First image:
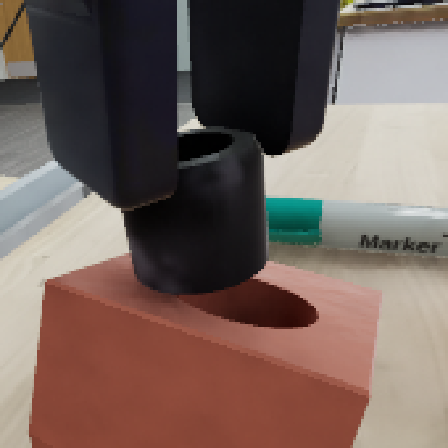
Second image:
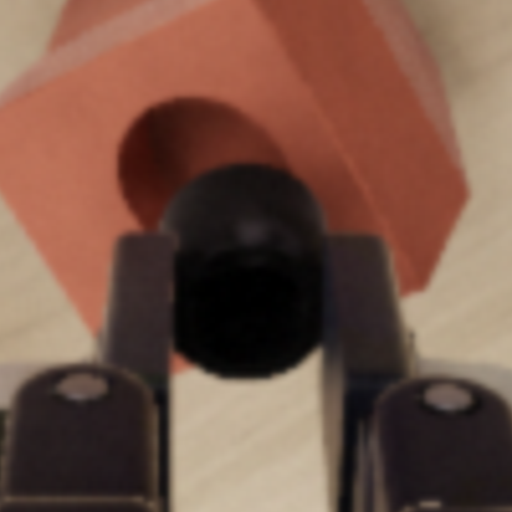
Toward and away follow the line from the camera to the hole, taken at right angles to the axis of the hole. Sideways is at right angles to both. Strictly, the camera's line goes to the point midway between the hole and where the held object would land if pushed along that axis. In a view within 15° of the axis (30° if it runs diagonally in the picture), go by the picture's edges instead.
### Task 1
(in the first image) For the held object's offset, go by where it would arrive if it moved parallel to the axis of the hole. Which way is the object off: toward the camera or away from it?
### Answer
Toward the camera, 2.2 mm.

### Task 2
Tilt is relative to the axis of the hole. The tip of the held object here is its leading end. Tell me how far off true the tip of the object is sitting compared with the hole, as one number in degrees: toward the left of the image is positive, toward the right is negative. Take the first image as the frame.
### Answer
-16°

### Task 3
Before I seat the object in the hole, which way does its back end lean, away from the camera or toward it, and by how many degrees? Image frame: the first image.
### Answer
Toward the camera, by 15 degrees.

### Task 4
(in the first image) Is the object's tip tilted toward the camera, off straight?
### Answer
No.

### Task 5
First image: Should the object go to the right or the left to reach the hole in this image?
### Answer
The right

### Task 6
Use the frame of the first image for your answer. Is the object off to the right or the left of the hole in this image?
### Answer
The left

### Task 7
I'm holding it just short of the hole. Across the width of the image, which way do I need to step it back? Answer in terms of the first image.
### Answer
To the right.
